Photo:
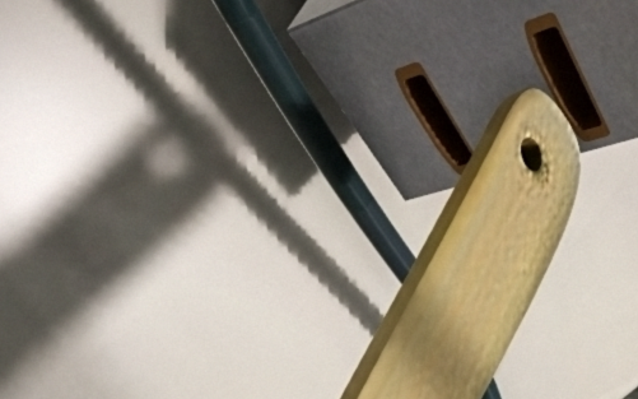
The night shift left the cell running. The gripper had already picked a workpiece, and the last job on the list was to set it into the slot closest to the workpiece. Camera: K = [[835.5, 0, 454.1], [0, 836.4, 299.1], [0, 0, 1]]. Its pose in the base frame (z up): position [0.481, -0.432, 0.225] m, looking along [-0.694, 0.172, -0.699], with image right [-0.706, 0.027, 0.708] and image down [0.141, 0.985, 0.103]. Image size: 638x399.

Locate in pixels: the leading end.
(554, 116)
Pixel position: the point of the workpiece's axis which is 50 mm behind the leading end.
(475, 278)
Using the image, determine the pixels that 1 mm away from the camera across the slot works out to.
3.6
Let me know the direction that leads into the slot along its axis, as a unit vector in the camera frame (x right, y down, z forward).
[0.23, -0.73, 0.64]
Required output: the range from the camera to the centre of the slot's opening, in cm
20.7 cm
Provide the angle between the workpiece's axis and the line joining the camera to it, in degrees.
42.7°
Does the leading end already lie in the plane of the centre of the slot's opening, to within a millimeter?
no
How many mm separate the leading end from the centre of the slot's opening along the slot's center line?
13.6 mm
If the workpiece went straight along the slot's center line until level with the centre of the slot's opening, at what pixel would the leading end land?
(563, 82)
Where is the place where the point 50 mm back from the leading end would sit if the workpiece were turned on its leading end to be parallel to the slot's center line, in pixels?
(513, 274)
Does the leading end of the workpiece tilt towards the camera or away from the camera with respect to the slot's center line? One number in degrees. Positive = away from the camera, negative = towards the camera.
-5.3
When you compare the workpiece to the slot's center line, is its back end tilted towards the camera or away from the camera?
away
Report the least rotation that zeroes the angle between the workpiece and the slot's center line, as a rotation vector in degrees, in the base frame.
[6, -7, 0]
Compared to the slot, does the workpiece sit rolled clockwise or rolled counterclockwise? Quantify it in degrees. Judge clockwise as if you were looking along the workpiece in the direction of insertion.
counterclockwise, 7.2°
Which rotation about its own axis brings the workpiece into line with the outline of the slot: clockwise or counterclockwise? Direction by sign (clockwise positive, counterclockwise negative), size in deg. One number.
+7.2
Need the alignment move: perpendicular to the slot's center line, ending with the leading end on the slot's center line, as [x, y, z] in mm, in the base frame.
[-0.2, -0.1, 0.6]
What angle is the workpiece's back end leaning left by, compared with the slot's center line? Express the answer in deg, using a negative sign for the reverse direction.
+7.9
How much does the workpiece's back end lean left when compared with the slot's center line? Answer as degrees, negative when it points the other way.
+7.9
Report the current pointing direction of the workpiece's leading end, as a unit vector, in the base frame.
[-0.75, -0.63, -0.20]
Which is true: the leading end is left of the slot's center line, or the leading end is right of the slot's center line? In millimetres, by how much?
left, 0.6 mm
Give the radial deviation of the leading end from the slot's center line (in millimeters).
0.7 mm
